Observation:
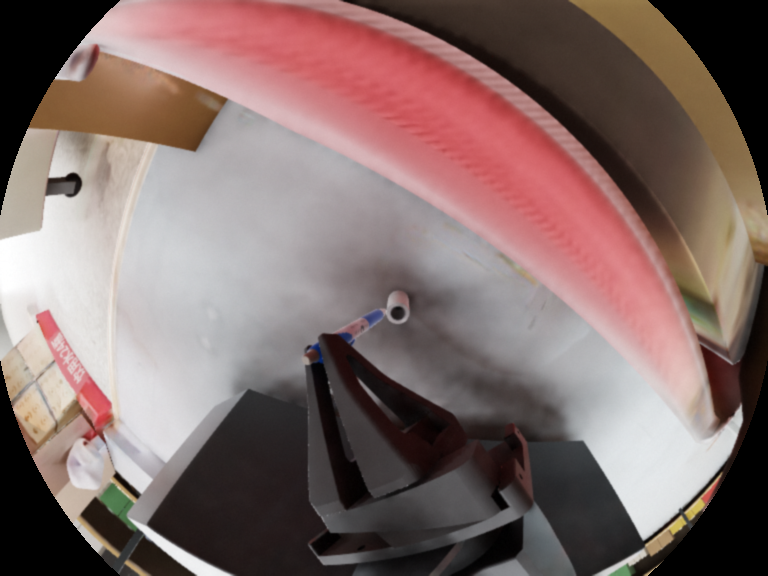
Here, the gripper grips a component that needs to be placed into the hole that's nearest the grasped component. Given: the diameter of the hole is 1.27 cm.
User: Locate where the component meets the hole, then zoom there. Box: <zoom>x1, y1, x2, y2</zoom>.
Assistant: <zoom>330, 280, 430, 380</zoom>
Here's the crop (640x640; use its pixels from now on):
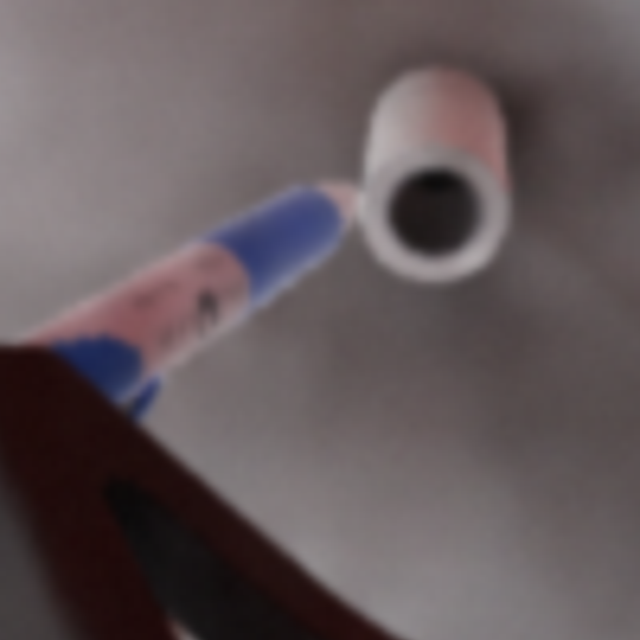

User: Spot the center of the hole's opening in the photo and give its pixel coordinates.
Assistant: (434, 213)

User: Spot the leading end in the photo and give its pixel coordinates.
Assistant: (346, 198)

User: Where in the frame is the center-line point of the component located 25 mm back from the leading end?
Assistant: (298, 229)

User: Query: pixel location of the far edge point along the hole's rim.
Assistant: (429, 254)

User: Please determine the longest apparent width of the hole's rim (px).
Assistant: 89 px

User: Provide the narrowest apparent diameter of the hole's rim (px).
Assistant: 82 px

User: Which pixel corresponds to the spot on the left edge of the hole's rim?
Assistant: (389, 208)

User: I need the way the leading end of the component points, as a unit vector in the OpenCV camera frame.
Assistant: [0.25, -0.08, 0.97]

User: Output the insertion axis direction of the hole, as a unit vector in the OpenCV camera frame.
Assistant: [0.06, -0.26, 0.96]

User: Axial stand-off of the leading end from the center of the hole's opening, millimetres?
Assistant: Can't tell exactly from this far: roughly 0 to 20 mm. A closer look would help.

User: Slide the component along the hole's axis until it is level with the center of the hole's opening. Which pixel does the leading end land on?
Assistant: (347, 191)

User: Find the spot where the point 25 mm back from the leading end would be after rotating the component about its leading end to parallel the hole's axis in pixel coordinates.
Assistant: (334, 264)

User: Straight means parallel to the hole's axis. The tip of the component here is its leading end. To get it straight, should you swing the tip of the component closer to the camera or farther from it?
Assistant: closer

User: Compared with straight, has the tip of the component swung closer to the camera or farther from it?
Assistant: farther

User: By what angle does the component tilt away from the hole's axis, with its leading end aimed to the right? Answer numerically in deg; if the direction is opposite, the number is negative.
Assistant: 12

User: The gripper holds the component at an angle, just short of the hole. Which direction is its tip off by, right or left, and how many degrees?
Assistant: Right, 12 degrees

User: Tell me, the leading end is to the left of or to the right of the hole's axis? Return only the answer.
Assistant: left

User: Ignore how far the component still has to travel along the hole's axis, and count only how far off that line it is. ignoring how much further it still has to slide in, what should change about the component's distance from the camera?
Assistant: make it farther

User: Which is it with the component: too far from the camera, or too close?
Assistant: Too close to the camera, 2.0 mm.
